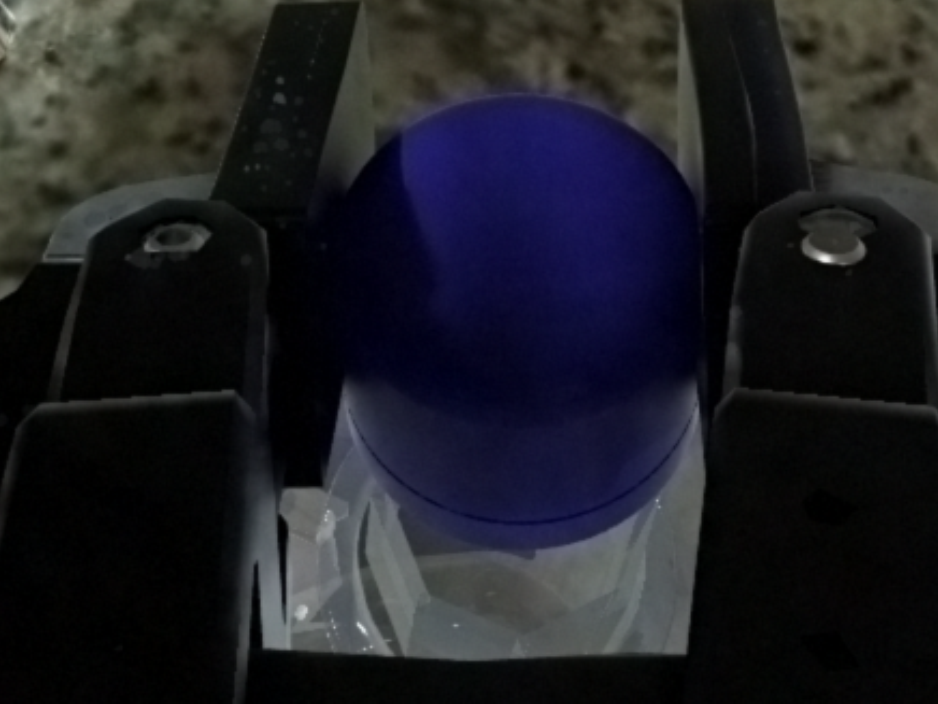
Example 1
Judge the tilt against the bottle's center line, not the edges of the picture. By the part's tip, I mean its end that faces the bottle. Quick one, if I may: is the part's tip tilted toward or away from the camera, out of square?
Toward
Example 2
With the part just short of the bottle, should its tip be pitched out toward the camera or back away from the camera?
Back away from the camera
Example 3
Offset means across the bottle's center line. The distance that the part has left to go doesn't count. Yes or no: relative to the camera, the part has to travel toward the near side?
Yes
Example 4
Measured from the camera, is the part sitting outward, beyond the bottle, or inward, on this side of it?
Outward
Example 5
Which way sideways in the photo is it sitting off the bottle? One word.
left
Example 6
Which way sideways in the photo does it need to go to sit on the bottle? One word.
right
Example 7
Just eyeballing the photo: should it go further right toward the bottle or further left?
It should go further right.
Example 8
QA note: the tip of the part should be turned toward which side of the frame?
Left
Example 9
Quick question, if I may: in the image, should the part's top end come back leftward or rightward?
It should come back 10° rightward.
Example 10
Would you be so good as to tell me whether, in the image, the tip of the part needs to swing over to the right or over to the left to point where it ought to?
It needs to swing 10° over to the left.
